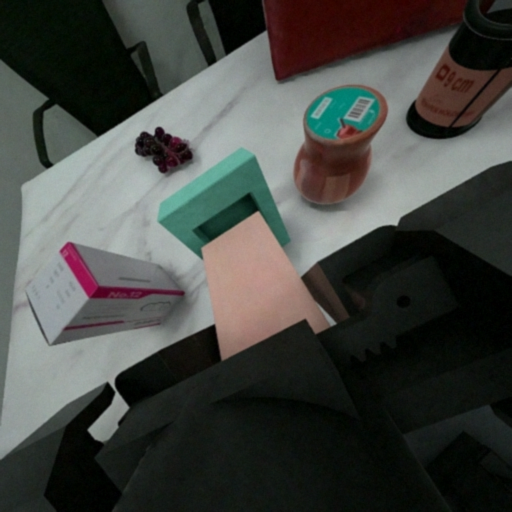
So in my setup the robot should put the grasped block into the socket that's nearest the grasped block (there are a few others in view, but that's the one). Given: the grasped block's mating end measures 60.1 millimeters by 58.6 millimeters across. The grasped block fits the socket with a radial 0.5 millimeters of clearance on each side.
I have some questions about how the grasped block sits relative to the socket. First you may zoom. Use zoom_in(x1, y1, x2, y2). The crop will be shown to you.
zoom_in(70, 130, 310, 370)
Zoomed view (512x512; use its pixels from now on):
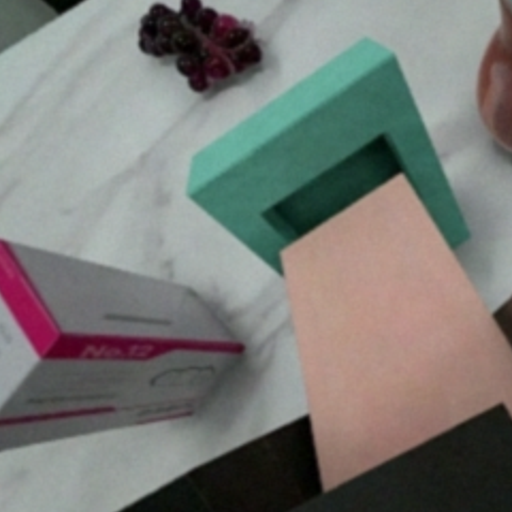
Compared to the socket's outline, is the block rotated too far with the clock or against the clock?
against
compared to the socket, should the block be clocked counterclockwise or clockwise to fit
clockwise
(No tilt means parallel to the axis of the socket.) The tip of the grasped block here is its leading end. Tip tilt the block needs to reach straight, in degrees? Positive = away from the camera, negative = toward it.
+6.9°
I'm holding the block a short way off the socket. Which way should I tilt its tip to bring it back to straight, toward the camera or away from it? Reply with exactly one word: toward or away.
away
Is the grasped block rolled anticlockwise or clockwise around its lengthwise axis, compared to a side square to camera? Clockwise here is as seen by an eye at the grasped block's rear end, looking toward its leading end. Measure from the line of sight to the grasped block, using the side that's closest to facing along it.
anticlockwise
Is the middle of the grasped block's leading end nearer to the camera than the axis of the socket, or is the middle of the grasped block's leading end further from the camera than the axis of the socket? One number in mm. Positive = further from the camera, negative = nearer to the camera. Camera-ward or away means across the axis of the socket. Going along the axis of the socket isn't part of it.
11.7
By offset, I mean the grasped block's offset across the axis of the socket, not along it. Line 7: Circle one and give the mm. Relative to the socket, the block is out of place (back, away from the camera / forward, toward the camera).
Back, away from the camera, 11.7 mm
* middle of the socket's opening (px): x=359, y=222
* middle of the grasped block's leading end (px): x=373, y=249
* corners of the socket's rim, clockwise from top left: x=259, y=214, x=387, y=128, x=438, y=228, x=338, y=292
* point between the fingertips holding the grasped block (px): x=432, y=360
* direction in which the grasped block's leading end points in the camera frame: [-0.33, -0.72, 0.61]
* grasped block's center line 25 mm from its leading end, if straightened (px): x=391, y=284
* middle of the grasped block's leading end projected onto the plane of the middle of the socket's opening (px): x=368, y=240
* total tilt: 7.4°
